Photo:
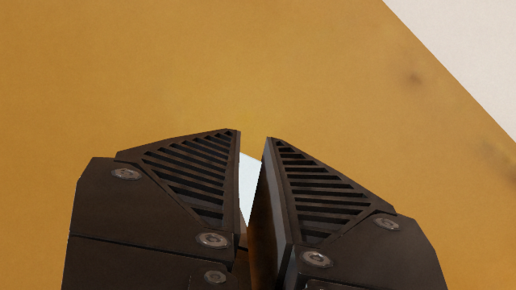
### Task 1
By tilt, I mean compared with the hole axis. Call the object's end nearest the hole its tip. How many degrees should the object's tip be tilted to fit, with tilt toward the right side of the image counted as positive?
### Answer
-23°
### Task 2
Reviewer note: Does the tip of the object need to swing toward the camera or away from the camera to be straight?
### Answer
The tip needs to swing 4° toward the camera.
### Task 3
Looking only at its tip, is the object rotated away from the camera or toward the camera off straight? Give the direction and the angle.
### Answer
Away from the camera, 4°
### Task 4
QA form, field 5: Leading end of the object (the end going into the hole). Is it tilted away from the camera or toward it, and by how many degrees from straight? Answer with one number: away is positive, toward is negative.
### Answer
4°
